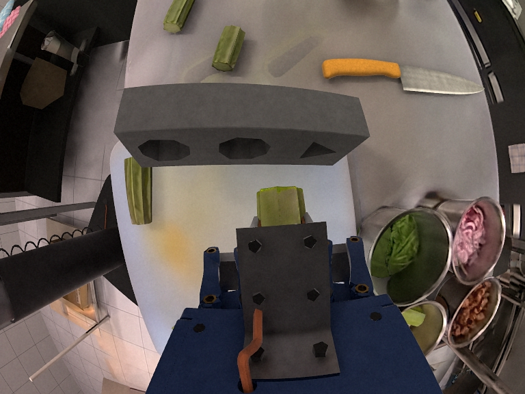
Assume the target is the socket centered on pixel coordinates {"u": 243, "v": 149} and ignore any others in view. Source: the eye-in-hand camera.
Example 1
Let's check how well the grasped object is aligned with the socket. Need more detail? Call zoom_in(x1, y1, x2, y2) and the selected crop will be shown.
zoom_in(210, 120, 370, 280)
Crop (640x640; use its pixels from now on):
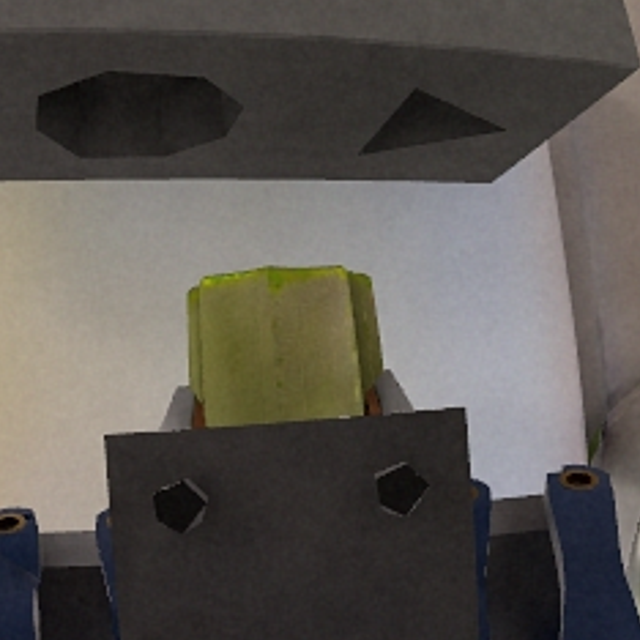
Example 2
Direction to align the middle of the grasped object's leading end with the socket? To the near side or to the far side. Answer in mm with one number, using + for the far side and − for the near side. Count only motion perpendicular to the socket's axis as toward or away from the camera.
-6.2
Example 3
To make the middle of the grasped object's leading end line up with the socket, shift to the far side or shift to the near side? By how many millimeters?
Near side, 6.2 mm
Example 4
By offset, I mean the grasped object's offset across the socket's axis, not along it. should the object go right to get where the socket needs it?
no
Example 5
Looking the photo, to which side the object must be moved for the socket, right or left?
Left
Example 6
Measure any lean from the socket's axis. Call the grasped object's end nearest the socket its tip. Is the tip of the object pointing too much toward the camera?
Yes
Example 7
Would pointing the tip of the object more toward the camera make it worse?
Yes
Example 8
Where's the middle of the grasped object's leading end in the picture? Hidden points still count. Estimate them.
(274, 280)
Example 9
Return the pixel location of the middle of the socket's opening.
(134, 119)
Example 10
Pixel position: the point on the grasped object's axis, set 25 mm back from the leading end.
(283, 401)
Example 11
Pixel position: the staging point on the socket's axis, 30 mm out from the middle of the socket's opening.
(141, 254)
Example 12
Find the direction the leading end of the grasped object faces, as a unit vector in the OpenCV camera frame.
[-0.07, -0.99, 0.13]
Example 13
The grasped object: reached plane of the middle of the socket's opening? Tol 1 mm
No
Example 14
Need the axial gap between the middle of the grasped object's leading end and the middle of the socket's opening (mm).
36.0 mm
